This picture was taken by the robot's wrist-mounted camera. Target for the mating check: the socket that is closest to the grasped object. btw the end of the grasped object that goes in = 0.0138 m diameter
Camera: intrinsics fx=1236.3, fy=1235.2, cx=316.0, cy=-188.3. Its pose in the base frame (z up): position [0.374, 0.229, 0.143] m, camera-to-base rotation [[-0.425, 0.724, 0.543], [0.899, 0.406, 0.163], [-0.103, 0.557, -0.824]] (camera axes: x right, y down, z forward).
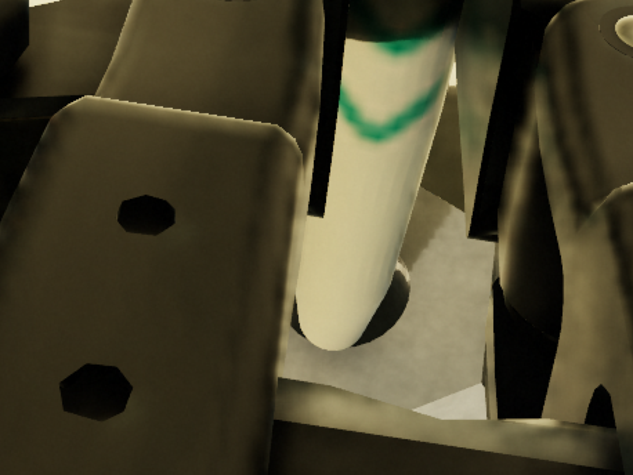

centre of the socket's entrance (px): (344, 287)
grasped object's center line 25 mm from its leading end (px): (355, 202)
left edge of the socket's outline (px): (279, 300)
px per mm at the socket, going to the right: 7.5
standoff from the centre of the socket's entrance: 2.3 mm
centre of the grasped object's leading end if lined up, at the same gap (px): (342, 276)
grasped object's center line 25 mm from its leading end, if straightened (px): (308, 192)
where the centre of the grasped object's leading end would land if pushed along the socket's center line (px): (333, 331)
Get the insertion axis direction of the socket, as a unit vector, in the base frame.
[0.85, 0.53, 0.00]
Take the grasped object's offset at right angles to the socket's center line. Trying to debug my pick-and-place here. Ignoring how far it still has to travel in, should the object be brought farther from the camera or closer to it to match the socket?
Farther
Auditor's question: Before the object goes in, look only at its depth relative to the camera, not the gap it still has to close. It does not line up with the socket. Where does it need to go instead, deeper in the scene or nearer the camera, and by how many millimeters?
Deeper in the scene, 6.2 mm
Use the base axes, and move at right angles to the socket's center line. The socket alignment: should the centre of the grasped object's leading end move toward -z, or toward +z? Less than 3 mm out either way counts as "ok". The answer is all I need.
-z
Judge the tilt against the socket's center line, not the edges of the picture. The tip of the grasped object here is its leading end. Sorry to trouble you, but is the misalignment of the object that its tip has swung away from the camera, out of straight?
Yes
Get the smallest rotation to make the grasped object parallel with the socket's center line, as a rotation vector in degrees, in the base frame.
[1, -2, 13]
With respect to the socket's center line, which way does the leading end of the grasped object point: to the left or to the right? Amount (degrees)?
left, 12°
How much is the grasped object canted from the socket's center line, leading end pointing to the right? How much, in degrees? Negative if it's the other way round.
-12
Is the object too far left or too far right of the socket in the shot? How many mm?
Left, 2.4 mm
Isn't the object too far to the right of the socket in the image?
No
